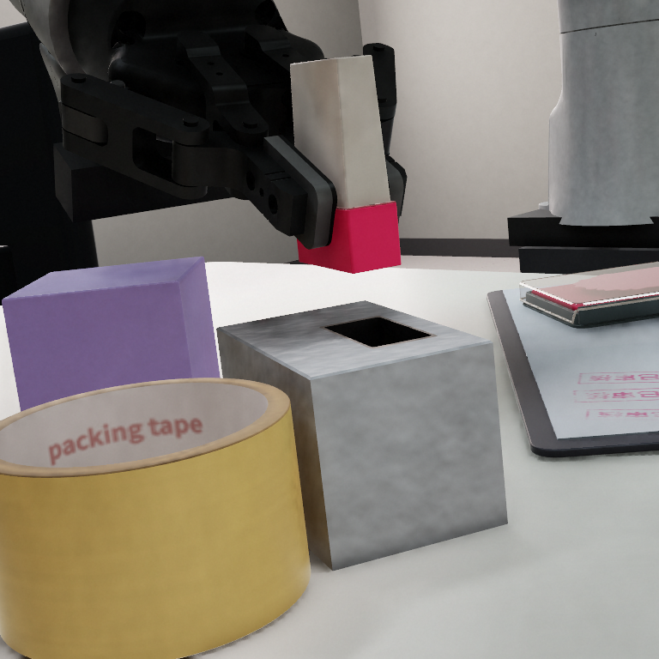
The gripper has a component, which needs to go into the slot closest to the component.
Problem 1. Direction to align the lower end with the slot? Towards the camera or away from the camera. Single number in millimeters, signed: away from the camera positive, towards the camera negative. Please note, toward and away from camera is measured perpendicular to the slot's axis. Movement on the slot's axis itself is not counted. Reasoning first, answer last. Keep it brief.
Lower end at (348, 263), slot at (375, 331)
Gap along the axis ≈ 21.0 mm
Pushed straight in, it lands at (355, 327)
Its miss has a component of 5.4 px away from the camera
Scale that way ≈ 0.65 px/mm
Offset = 5.4 / 0.65 = 8.3 mm
Final answer: -8.3
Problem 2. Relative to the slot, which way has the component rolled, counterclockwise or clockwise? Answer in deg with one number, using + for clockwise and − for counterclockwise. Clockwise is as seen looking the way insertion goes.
-6
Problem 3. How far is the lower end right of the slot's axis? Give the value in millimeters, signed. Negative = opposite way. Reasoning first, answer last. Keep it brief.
Lower end at (348, 263), slot at (375, 331)
Gap along the axis ≈ 21.0 mm
Pushed straight in, it lands at (355, 327)
Its miss has a component of 19.8 px left
Scale that way ≈ 3.16 px/mm
Offset = 19.8 / 3.16 = 6.3 mm
Final answer: -6.3
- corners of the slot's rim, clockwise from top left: (323, 327), (378, 316), (432, 335), (372, 347)
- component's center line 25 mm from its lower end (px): (341, 184)
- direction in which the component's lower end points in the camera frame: [0.10, 0.97, 0.22]
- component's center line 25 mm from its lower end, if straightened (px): (339, 184)
